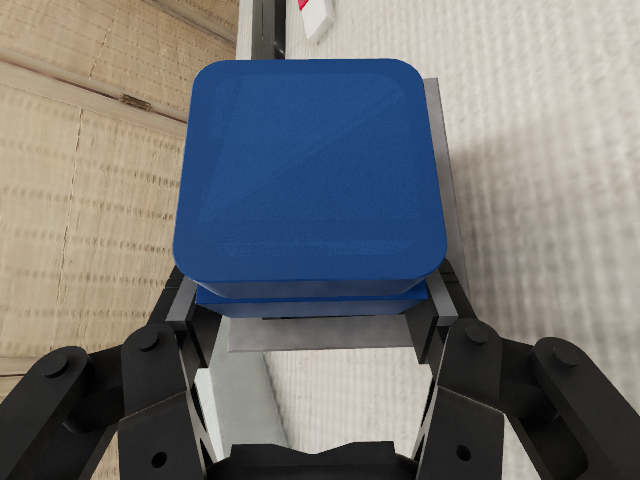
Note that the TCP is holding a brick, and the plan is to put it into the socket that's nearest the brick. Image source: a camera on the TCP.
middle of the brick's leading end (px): [312, 236]
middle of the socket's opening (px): [337, 238]
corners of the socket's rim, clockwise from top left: [263, 174], [408, 162], [425, 313], [261, 320]
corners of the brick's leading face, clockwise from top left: [238, 169], [384, 166], [398, 314], [229, 318]
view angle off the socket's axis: 16 deg
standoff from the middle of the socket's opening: 5.6 mm
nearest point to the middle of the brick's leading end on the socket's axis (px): [336, 234]
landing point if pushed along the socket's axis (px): [314, 240]

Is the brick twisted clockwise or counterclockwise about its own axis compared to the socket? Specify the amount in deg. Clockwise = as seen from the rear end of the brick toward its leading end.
1 deg clockwise

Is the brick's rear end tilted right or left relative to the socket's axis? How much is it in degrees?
7 deg right

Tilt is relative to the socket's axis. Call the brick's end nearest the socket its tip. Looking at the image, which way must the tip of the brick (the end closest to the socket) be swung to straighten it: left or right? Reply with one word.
right

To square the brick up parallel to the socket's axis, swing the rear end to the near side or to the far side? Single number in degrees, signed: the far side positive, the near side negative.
-1

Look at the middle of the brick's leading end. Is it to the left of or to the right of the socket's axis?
left
